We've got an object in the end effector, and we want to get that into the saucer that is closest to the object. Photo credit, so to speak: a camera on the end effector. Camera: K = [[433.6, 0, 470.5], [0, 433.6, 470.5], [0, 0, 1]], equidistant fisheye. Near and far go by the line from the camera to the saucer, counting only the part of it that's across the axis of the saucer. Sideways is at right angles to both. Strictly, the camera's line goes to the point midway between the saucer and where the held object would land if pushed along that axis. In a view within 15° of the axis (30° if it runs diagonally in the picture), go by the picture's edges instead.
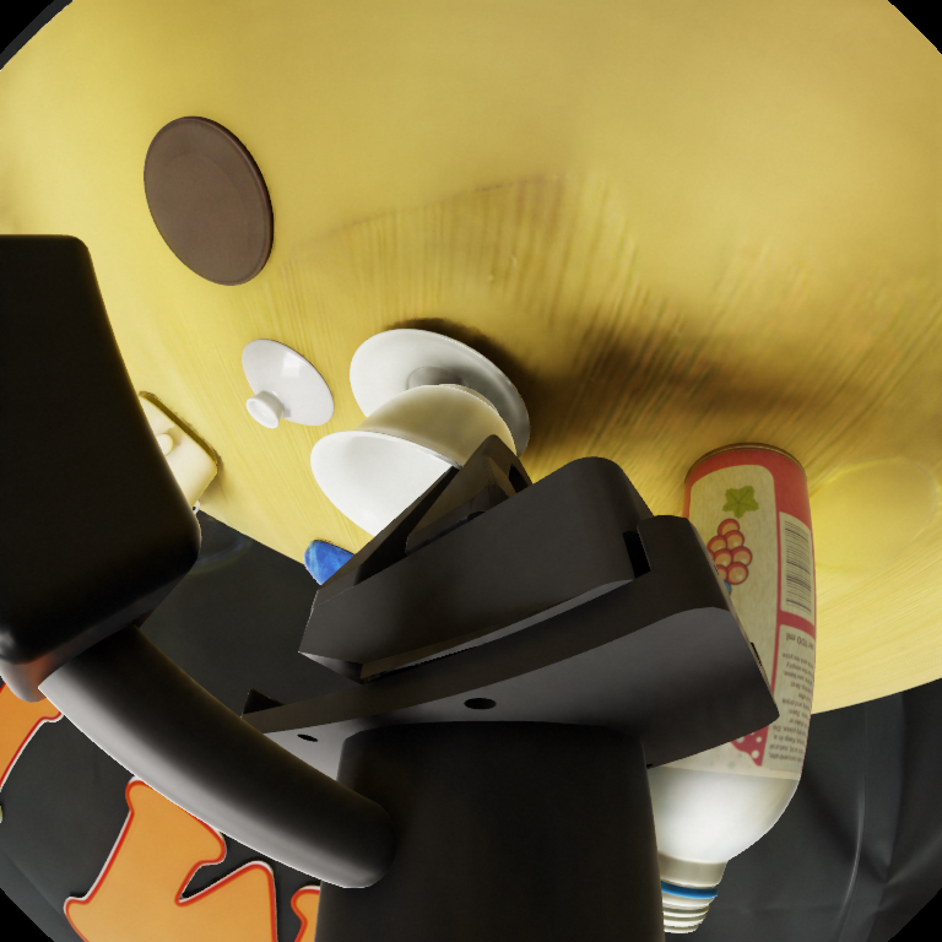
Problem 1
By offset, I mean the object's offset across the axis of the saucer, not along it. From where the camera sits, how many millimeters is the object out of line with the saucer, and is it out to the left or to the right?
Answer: 11.7 mm, to the right

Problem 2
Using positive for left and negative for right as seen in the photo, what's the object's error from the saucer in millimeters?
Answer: -11.7 mm

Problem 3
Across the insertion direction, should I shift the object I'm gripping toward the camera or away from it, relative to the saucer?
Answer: I should shift it away from the camera.
